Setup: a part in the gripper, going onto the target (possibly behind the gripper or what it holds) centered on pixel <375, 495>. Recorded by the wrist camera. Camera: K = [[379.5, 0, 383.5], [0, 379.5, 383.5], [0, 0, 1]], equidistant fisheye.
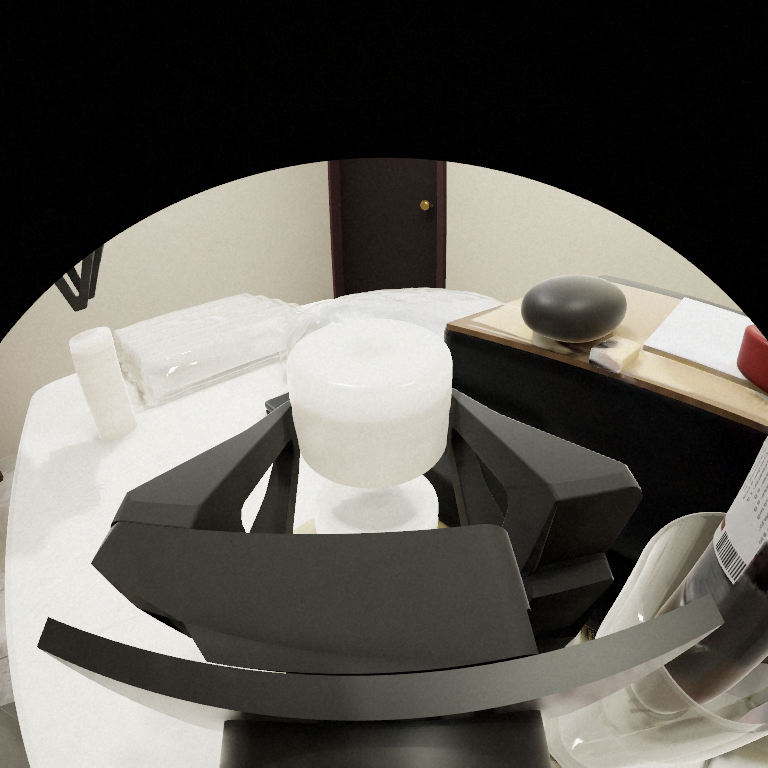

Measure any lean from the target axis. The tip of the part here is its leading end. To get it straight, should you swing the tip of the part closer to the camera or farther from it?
closer

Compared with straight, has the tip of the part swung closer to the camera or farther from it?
farther

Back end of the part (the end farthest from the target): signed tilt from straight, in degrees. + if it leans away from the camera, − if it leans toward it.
-7°

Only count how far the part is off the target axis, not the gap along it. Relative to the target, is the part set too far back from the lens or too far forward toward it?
Too far forward toward the lens, 3 mm.

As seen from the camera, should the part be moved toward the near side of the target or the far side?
far

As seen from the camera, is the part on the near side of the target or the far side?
near
